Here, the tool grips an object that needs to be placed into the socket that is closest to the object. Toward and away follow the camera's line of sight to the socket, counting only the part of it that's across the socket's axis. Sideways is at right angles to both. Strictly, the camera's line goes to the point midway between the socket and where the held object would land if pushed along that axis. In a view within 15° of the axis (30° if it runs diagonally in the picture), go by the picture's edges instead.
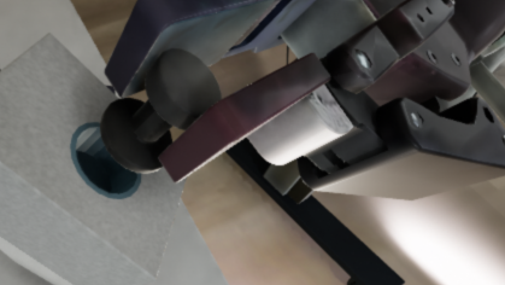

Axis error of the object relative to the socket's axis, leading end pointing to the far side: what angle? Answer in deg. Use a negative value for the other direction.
8

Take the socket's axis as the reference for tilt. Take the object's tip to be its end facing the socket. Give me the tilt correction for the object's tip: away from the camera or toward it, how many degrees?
Toward the camera, 8°

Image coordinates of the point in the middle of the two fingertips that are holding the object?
[160, 99]

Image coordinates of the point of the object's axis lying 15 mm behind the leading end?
[170, 102]

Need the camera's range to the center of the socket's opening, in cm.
8.7 cm

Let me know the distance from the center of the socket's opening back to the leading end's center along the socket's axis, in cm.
1.21

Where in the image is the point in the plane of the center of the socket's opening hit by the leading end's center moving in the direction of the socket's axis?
[107, 160]
